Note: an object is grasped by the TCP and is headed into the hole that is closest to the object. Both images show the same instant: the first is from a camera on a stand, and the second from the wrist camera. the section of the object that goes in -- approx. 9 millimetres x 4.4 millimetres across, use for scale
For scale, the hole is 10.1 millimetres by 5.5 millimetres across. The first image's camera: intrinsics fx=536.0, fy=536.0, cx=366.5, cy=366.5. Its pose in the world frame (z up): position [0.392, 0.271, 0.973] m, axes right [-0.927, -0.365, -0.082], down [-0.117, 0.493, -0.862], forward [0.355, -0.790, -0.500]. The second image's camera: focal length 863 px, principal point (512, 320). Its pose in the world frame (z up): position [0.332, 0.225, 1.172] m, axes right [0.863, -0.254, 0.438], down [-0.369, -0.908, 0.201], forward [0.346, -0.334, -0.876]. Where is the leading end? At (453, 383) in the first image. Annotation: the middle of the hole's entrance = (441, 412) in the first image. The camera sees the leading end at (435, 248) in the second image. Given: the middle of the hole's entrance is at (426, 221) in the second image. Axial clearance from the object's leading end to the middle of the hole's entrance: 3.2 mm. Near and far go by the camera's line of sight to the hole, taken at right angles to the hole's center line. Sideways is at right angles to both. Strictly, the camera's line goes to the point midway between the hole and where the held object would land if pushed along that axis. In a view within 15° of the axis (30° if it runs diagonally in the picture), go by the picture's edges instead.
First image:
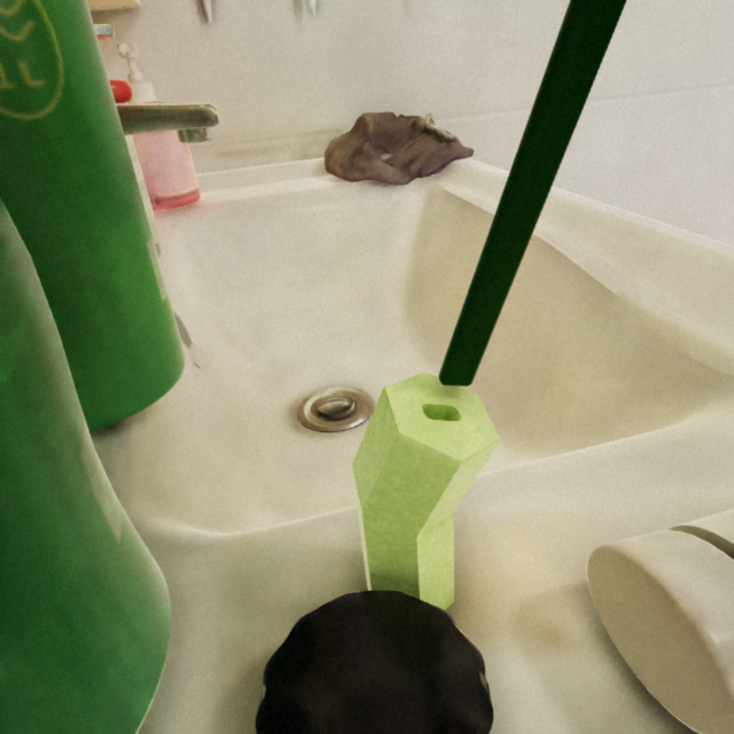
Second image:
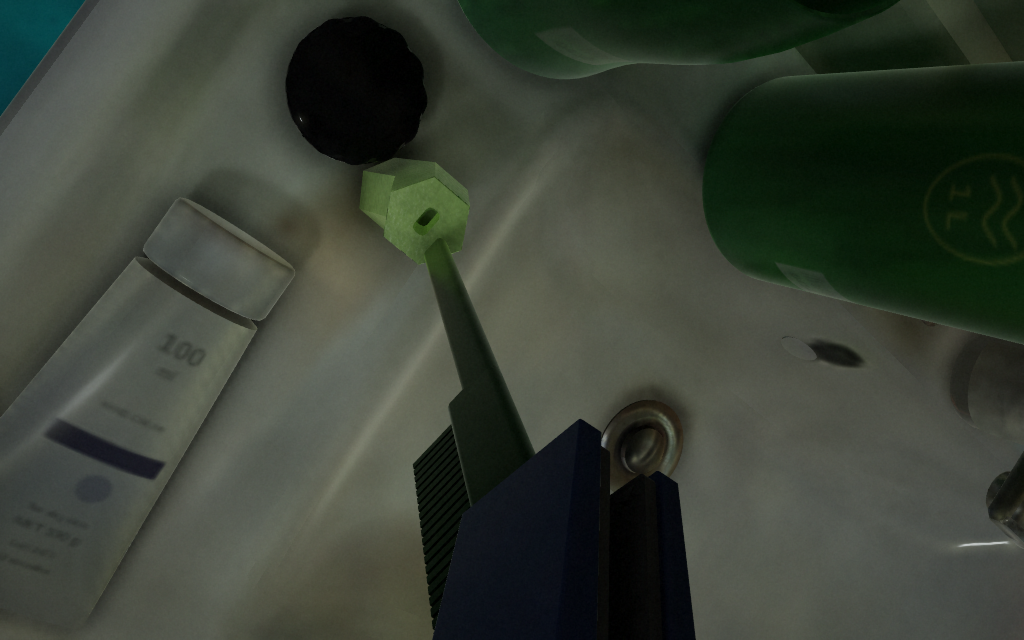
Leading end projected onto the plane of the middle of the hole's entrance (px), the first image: (449, 392)
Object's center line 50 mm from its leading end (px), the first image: (525, 193)
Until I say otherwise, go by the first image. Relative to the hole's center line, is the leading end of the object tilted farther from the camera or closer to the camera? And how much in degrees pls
0 degrees
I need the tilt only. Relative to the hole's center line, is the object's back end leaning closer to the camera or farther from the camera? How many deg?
0 degrees
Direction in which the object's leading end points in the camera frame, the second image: [-0.16, -0.30, 0.94]
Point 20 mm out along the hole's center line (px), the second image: (425, 235)
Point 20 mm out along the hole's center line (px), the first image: (474, 350)
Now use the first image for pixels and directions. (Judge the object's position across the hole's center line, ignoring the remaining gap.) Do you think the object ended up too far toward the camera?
No
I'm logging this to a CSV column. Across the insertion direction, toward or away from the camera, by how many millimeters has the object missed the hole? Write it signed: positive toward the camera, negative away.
-9.1
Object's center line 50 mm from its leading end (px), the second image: (449, 288)
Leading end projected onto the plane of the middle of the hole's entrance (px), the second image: (435, 246)
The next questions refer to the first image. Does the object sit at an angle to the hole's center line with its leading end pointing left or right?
Right
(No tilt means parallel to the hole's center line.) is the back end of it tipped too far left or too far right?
left
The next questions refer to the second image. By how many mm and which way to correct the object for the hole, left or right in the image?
2.7 mm left
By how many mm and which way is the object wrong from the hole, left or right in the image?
2.7 mm right
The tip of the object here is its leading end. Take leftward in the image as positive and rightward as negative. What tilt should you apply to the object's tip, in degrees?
-5°
